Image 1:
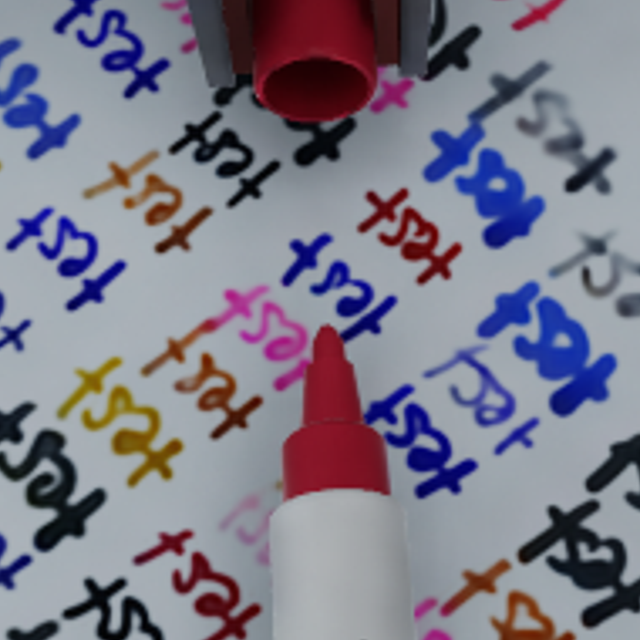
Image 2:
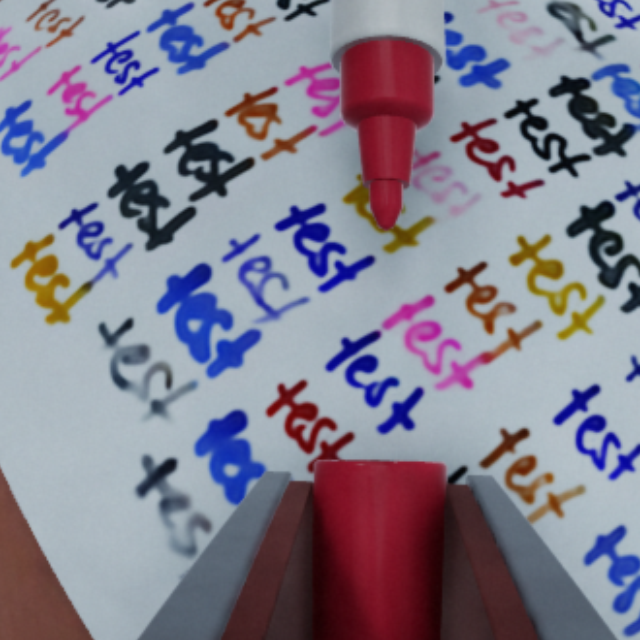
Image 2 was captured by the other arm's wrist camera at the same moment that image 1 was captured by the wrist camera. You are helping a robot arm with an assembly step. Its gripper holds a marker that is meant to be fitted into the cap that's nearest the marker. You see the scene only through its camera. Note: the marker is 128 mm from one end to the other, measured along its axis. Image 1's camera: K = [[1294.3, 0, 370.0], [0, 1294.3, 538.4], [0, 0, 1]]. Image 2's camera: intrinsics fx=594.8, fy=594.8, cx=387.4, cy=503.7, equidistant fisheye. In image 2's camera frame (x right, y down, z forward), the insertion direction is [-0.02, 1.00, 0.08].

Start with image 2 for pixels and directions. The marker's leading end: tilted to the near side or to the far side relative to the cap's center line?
far side
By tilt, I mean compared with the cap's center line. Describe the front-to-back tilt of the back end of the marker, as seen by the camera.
Leaning toward the camera
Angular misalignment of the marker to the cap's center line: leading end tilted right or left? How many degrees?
right, 1°
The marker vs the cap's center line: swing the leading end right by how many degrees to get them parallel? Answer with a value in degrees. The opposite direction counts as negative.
-1
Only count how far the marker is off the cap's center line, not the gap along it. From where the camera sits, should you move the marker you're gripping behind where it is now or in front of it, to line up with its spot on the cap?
In front
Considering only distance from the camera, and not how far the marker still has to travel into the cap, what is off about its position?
It is too far from the camera
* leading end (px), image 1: (326, 323)
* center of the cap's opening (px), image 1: (316, 89)
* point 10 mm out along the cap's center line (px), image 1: (319, 158)
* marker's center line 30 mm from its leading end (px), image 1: (339, 540)
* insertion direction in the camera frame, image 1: [-0.05, -0.97, 0.24]
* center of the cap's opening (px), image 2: (380, 460)
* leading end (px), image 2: (386, 231)
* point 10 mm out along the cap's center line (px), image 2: (382, 379)
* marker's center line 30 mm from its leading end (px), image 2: (387, 44)
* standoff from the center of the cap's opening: 31.2 mm
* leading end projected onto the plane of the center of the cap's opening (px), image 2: (381, 460)
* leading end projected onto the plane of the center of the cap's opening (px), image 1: (316, 107)
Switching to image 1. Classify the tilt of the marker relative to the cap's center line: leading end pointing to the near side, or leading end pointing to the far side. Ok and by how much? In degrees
far side, 8°
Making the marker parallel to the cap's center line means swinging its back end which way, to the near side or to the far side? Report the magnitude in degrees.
far side, 8°
